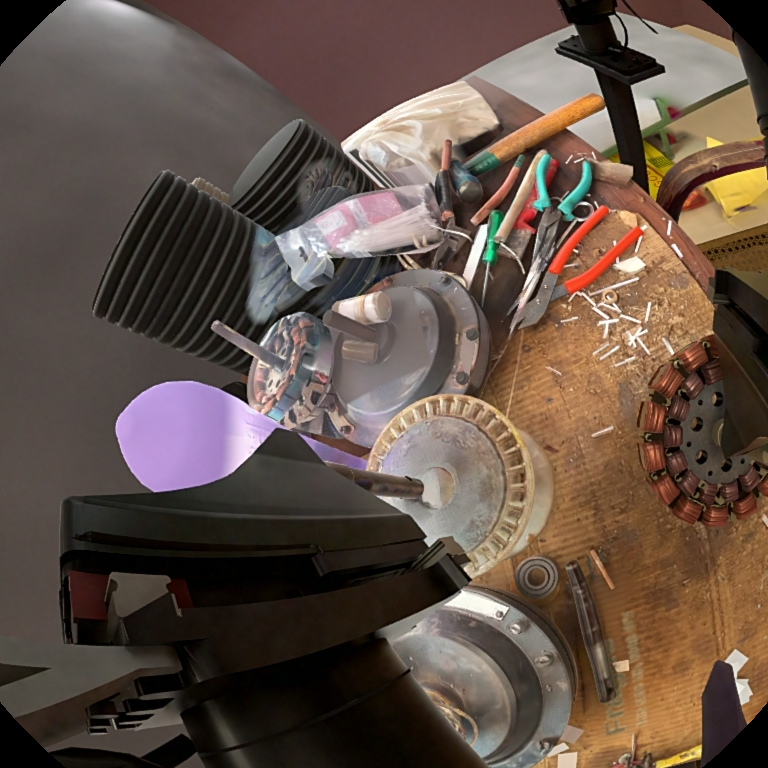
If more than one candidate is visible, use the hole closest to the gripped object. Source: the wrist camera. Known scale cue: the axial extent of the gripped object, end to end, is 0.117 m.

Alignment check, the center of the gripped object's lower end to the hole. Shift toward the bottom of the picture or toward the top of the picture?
Up

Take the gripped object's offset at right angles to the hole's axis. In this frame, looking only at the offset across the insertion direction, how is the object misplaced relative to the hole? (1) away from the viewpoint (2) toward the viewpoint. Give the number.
1

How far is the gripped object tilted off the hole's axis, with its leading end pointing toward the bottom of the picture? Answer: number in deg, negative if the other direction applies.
1
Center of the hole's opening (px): (435, 487)
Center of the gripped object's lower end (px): (415, 488)
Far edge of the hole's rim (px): (417, 485)
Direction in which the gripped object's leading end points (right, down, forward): [0.62, 0.30, 0.72]
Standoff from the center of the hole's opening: 0 mm
